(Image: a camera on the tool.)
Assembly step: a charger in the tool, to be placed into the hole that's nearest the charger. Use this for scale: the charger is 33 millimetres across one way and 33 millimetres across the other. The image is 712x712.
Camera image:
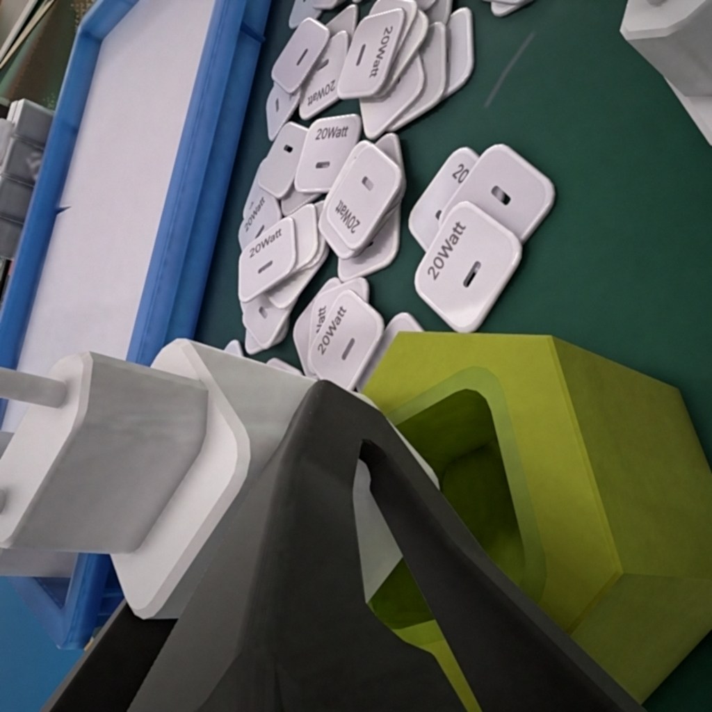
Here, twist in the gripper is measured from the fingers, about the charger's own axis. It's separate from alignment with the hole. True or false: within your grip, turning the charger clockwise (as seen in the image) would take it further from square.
False
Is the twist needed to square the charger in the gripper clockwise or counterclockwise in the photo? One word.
clockwise
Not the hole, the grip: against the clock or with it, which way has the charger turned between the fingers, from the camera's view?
against
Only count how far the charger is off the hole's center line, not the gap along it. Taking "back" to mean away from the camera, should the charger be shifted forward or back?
forward
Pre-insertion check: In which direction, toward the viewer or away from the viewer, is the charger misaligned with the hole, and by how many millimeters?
Away from the viewer, 12.3 mm
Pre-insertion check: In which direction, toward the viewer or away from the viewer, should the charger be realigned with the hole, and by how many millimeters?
Toward the viewer, 12.3 mm
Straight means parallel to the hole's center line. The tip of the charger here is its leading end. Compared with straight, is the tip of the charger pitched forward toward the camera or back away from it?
The tip is pitched back away from the camera.
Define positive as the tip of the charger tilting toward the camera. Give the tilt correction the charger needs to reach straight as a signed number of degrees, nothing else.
8
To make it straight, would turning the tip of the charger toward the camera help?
Yes
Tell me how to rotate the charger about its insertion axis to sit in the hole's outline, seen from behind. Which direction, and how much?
Clockwise, 31 degrees
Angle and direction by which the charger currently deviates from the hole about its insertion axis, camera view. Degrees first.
31° counterclockwise
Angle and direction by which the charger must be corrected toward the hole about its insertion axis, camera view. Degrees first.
31° clockwise
